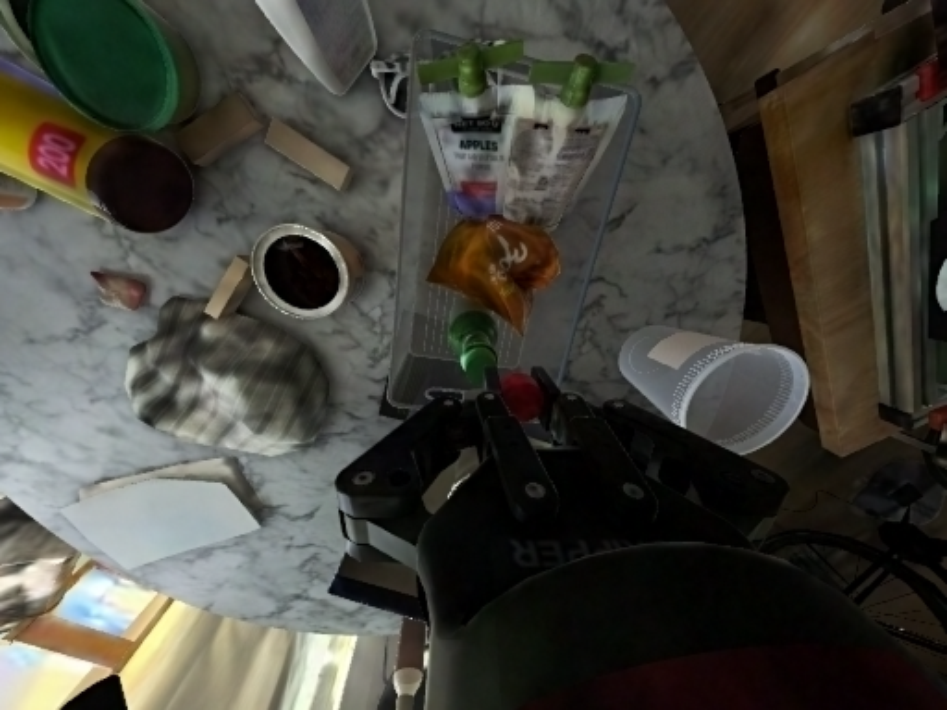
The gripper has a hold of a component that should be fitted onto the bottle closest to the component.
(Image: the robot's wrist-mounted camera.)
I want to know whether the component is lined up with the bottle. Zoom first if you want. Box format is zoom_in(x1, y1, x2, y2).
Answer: zoom_in(400, 270, 590, 460)
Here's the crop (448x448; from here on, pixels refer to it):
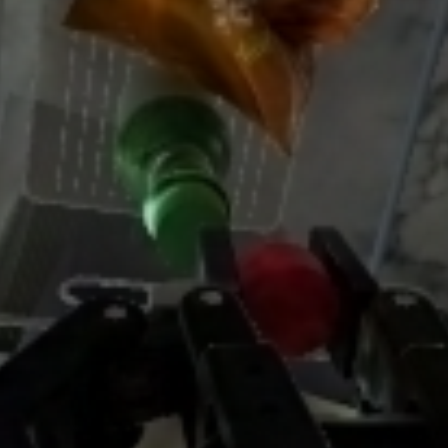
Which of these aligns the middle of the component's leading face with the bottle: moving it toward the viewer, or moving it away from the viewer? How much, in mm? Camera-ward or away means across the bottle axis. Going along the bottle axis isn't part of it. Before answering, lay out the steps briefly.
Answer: Leading end at [275, 288], bottle at [193, 238]
Gap along the axis ≈ 27.3 mm
Pushed straight on, it lands at [254, 242]
Its miss has a component of 24.2 px away from the viewer
Scale that way ≈ 3.32 px/mm
Offset = 24.2 / 3.32 = 7.3 mm
Answer: 7.3 mm toward
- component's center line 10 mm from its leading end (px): [284, 308]
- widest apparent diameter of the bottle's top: 77 px
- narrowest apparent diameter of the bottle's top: 71 px
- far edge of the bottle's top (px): [205, 271]
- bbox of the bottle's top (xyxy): [155, 202, 232, 272]
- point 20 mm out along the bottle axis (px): [201, 269]
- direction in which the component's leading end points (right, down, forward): [-0.06, -0.33, 0.94]
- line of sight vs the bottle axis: 23°
